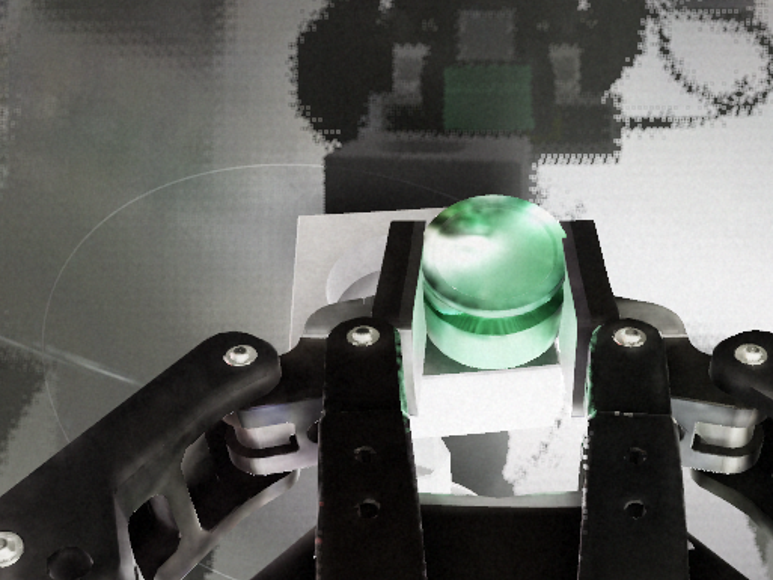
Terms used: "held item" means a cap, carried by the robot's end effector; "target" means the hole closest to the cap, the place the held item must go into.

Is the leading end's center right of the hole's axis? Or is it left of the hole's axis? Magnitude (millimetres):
Right, 20.9 mm
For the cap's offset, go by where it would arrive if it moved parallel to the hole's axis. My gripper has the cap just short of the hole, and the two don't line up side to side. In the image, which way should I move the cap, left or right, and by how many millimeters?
Left, 20.9 mm
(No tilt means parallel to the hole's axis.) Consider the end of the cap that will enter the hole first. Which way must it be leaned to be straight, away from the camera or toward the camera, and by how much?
Toward the camera, 3°
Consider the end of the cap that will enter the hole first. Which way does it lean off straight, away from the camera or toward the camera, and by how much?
Away from the camera, 3°
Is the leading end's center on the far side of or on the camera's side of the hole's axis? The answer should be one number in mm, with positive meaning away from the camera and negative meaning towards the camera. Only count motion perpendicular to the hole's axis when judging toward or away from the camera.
-11.5
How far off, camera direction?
11.5 mm too close to the camera.
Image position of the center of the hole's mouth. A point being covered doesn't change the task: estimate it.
(396, 284)
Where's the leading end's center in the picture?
(492, 308)
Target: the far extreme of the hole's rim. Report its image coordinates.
(397, 234)
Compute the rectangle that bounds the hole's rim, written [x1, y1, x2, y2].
[326, 234, 466, 340]
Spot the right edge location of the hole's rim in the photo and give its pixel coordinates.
(466, 282)
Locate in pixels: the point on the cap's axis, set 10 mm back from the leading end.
(493, 280)
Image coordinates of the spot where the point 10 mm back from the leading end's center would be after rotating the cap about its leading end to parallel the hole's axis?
(494, 278)
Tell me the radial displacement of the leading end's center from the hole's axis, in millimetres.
23.8 mm
